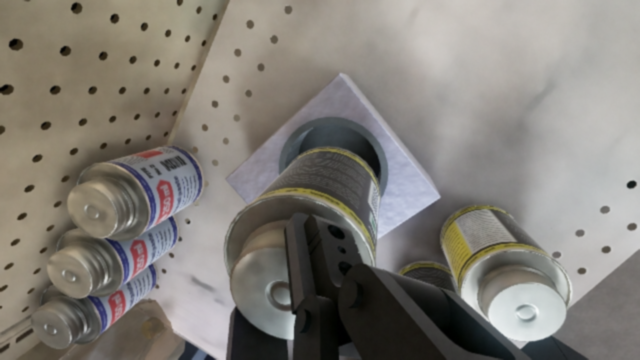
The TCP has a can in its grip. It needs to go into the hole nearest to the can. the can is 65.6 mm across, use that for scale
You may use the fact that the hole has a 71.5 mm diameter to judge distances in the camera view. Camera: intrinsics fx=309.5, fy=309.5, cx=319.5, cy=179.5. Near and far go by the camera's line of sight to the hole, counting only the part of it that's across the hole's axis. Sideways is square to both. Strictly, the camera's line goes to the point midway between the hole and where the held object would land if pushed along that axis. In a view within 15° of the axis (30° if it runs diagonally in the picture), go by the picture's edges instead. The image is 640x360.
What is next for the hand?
Tilt the can's tail end 3 deg closer to the camera, pivoting on its leading end. Move the can 6.2 mm left and 4.5 mm closer to the camera. Then slide it straight in.
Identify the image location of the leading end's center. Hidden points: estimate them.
(329, 195)
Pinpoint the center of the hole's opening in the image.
(331, 173)
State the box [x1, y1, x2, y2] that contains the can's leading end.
[281, 146, 380, 239]
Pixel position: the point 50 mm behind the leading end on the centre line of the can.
(312, 232)
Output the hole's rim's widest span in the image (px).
97 px
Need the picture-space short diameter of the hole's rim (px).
92 px
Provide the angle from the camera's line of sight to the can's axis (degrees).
25 deg
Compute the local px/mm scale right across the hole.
1.4
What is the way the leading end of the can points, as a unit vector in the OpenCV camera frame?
[0.21, -0.33, 0.92]
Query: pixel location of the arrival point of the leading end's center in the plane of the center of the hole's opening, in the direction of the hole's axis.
(336, 182)
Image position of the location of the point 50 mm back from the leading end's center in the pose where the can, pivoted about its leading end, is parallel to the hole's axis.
(313, 228)
